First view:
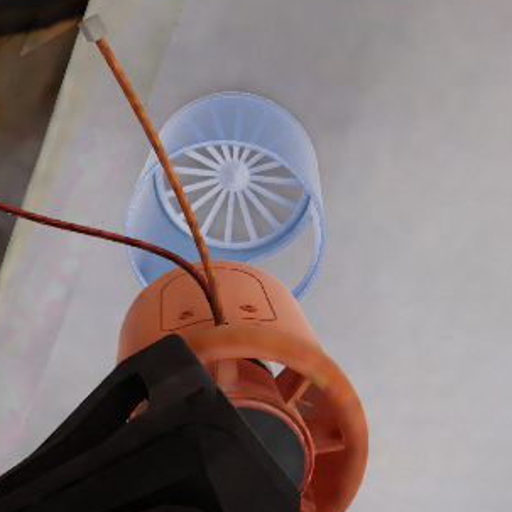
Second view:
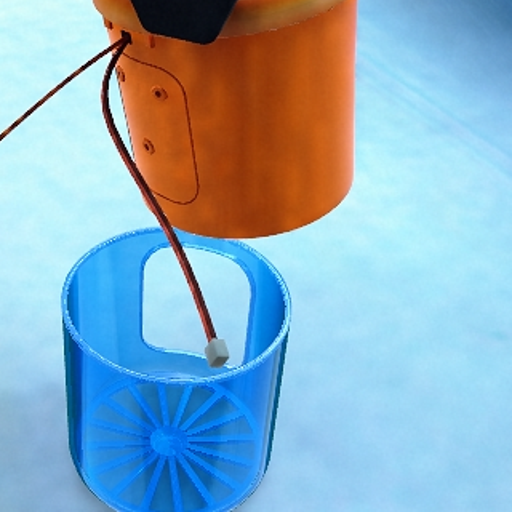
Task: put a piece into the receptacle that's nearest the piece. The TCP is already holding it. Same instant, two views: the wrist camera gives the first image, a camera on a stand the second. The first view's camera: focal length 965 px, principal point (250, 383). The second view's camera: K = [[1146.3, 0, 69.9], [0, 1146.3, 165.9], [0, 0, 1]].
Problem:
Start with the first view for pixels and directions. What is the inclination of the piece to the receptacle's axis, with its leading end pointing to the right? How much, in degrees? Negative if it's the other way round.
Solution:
-7
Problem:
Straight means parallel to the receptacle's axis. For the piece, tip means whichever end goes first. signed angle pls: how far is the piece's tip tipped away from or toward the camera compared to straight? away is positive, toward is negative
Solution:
+5°
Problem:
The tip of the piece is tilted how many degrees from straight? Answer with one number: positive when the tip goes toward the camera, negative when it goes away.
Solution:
-5°
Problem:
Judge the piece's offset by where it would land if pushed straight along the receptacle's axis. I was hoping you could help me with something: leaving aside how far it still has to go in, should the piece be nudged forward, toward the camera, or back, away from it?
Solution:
forward
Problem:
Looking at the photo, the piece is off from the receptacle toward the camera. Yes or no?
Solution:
No
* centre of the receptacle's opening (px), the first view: (225, 239)
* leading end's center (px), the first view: (214, 349)
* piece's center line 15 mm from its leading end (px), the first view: (219, 374)
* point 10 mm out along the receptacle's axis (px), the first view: (223, 254)
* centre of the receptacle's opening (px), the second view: (175, 298)
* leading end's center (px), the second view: (245, 177)
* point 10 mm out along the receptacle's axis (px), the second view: (176, 267)
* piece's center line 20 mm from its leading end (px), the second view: (238, 103)
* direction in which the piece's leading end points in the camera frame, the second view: [0.16, 0.84, 0.52]
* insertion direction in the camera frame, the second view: [0.02, 0.81, 0.59]
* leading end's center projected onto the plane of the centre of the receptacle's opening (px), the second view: (237, 275)
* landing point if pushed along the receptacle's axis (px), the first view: (220, 296)
